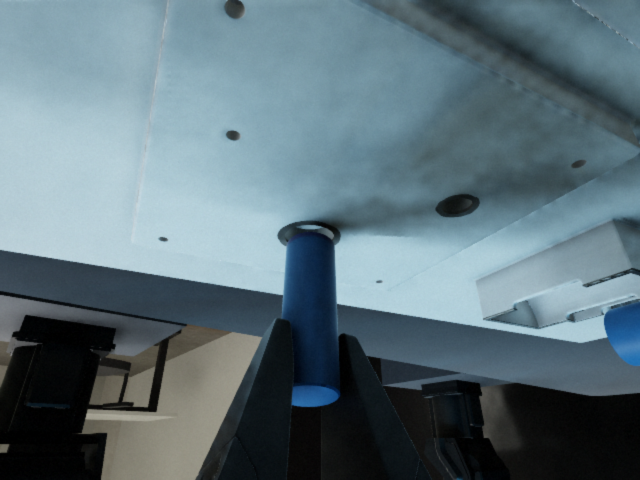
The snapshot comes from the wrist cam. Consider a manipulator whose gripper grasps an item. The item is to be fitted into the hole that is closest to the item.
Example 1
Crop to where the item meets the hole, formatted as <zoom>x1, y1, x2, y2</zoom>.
<zoom>170, 140, 470, 440</zoom>
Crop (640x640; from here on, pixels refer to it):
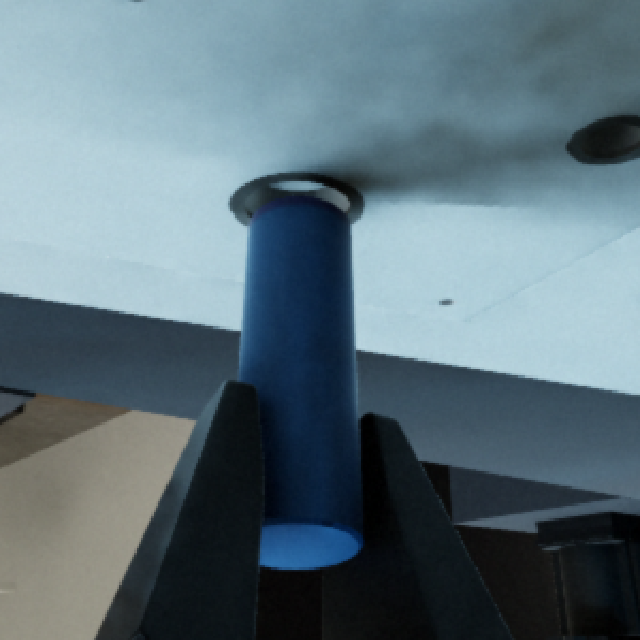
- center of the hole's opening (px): (297, 207)
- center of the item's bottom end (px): (299, 228)
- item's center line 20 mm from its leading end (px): (298, 337)
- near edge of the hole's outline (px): (297, 181)
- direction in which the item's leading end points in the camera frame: [0.00, -0.75, 0.66]
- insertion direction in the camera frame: [-0.01, -0.88, 0.47]
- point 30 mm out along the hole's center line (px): (295, 390)
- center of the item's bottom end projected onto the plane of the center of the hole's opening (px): (300, 199)
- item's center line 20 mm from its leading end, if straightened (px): (299, 351)

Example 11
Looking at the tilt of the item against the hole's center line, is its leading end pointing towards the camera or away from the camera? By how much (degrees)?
13.3° away

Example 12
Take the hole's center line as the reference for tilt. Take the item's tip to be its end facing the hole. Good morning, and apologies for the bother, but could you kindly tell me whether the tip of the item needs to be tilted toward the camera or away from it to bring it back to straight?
Toward
